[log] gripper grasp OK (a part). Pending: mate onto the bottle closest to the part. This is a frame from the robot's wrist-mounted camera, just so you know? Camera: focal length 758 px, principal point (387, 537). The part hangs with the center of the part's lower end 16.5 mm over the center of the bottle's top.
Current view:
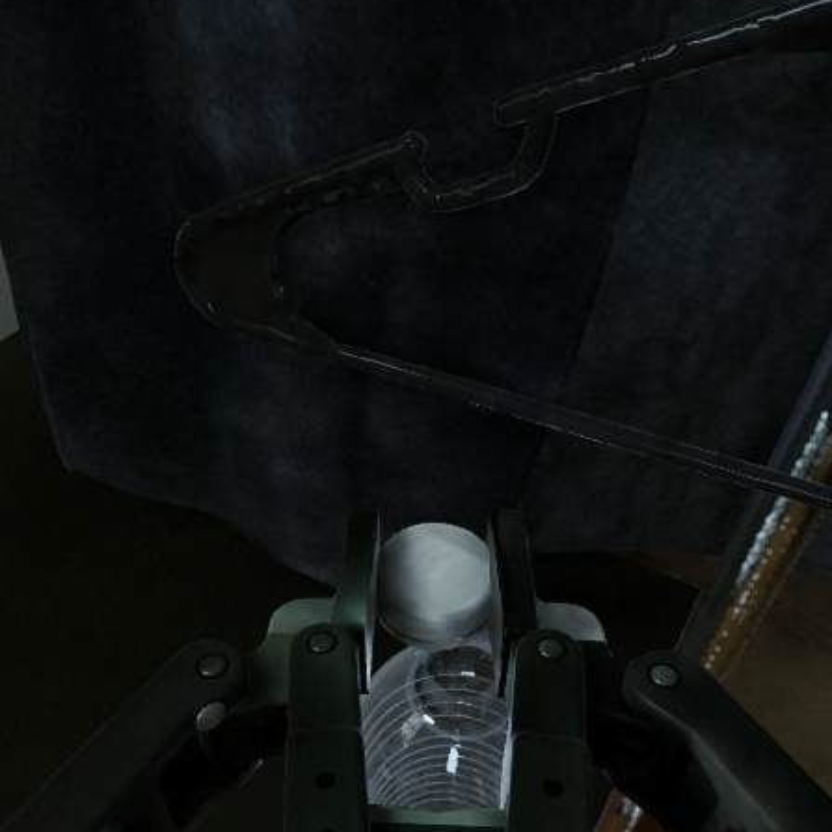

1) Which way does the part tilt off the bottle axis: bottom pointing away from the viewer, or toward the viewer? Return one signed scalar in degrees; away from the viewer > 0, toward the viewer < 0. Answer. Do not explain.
0
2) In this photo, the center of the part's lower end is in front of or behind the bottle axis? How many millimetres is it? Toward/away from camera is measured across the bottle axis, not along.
6.2 mm behind
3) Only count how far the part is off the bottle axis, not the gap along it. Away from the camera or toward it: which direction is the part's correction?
Toward the camera.
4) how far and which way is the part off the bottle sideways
8.4 mm left
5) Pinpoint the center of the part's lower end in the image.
(434, 598)
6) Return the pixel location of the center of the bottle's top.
(466, 661)
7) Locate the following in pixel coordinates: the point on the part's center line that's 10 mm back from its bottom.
(435, 572)
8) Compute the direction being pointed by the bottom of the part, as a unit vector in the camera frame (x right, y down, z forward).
[0.03, 0.64, 0.76]
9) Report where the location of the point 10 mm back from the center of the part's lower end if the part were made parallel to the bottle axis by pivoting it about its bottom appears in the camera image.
(435, 572)
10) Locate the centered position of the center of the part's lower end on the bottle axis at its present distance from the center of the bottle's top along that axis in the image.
(469, 623)
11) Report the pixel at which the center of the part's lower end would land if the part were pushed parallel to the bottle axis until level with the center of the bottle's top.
(433, 637)
